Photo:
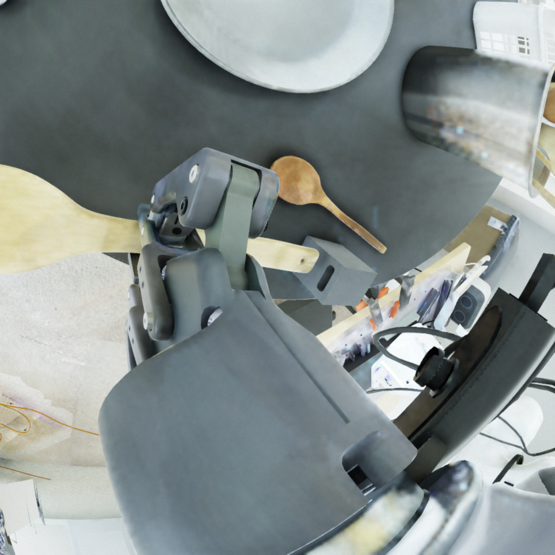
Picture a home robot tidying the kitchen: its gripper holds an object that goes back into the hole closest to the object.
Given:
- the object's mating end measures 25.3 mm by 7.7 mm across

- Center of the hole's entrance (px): (325, 278)
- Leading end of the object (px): (313, 261)
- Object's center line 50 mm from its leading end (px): (274, 255)
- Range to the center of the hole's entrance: 27.0 cm
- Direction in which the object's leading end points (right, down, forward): [0.73, 0.05, 0.68]
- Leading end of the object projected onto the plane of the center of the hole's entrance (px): (324, 263)

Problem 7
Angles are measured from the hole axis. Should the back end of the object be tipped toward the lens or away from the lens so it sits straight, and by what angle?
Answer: Away from the lens, 5°

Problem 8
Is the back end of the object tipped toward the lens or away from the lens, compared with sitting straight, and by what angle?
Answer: Toward the lens, 5°

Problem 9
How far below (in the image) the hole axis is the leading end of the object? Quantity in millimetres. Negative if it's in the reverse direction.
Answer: -13.8

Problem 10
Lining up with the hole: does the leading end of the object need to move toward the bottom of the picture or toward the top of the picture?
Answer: Down

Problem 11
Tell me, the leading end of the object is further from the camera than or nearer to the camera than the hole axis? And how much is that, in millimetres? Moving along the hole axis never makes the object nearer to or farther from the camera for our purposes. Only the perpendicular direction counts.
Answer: Further, 4.0 mm

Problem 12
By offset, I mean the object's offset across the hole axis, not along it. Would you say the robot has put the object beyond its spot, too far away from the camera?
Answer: Yes

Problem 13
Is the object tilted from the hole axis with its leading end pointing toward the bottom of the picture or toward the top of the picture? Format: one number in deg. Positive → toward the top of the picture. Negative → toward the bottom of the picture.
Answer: 1

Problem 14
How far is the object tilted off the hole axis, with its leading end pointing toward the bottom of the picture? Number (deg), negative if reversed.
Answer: -1
